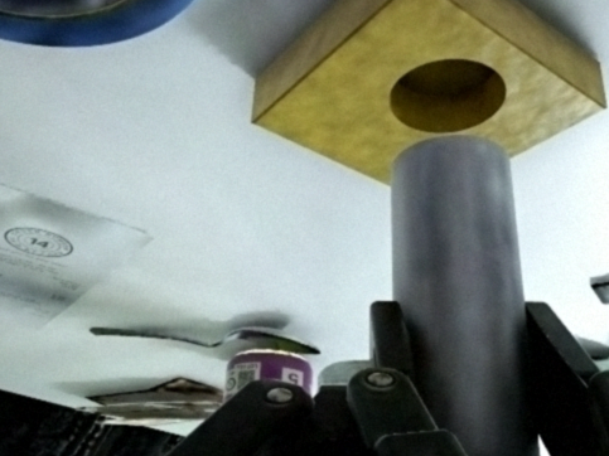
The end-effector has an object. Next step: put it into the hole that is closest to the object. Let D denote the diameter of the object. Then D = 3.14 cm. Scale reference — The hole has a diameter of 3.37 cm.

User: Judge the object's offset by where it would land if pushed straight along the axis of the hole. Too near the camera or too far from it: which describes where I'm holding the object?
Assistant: Too near the camera.
